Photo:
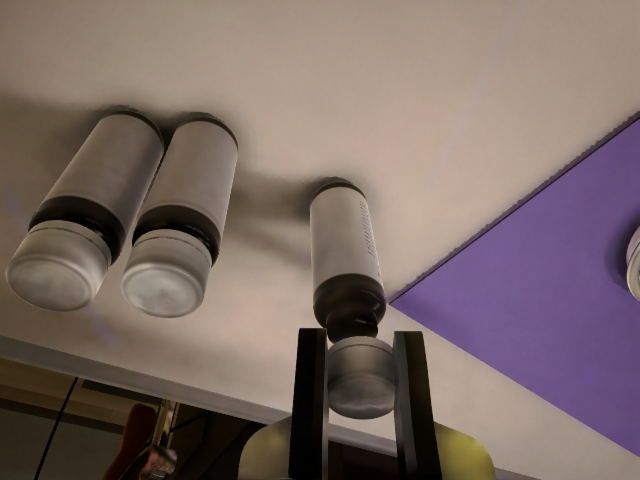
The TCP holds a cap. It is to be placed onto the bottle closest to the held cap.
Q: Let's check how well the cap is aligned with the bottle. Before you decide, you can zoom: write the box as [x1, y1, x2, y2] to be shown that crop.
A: [300, 310, 450, 460]
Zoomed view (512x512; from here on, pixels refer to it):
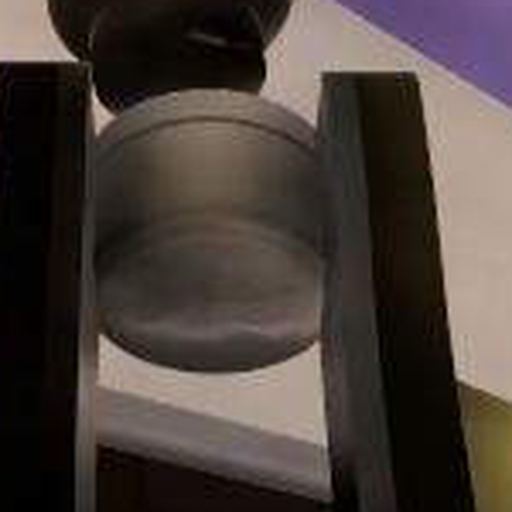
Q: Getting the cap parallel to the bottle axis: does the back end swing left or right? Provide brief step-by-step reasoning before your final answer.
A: Leading end at (208, 170)
10 mm back along its center line: (210, 267)
If it were straight, that would be at (221, 273)
The difference has a component of 9.4 px left
At about 12.18 px/mm, that's 9.4 / 12.18 = 0.8 mm
Its back end leans asin(0.8 / 10) = 5° that way, so its leading end points right
Final answer: right
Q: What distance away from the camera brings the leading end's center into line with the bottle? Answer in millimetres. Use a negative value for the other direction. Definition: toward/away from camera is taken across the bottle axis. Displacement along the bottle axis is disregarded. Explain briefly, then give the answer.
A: Leading end at (208, 170), bottle at (179, 77)
Gap along the axis ≈ 9.8 mm
Pushed straight on, it lands at (197, 80)
Its miss has a component of 4.7 px away from the camera
Scale that way ≈ 6.79 px/mm
Offset = 4.7 / 6.79 = 0.7 mm
Final answer: -0.7
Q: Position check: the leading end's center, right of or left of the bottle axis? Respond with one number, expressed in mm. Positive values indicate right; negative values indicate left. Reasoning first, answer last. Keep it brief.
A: Leading end at (208, 170), bottle at (179, 77)
Gap along the axis ≈ 9.8 mm
Pushed straight on, it lands at (197, 80)
Its miss has a component of 17.2 px right
Scale that way ≈ 10.92 px/mm
Offset = 17.2 / 10.92 = 1.6 mm
Final answer: 1.6
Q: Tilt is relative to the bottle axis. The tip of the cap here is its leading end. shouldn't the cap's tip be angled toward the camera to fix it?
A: yes
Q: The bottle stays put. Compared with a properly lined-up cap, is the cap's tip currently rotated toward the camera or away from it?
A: The tip is rotated 5° away from the camera.
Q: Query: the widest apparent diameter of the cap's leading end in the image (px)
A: 246 px
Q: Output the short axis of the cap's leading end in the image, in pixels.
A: 160 px
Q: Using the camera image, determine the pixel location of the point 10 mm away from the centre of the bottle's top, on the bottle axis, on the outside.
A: (190, 169)
